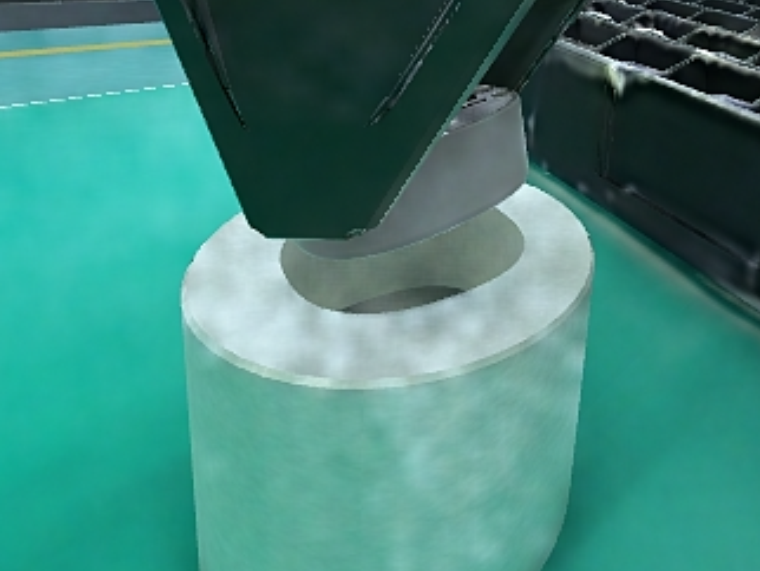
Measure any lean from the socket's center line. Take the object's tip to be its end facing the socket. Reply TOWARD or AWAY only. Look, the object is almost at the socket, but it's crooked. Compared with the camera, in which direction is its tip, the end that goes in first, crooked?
TOWARD
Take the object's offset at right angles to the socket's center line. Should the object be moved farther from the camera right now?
Yes
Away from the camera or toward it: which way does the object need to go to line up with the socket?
away
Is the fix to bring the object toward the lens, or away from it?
Away from the lens, 3.9 mm.
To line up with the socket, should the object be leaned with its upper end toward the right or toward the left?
Its upper end should be leaned toward the right.
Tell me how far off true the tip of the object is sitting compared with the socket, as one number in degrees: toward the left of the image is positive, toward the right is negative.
-14°
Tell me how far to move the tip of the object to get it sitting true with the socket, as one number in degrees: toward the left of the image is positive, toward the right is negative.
14°
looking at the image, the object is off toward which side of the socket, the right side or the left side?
the right side
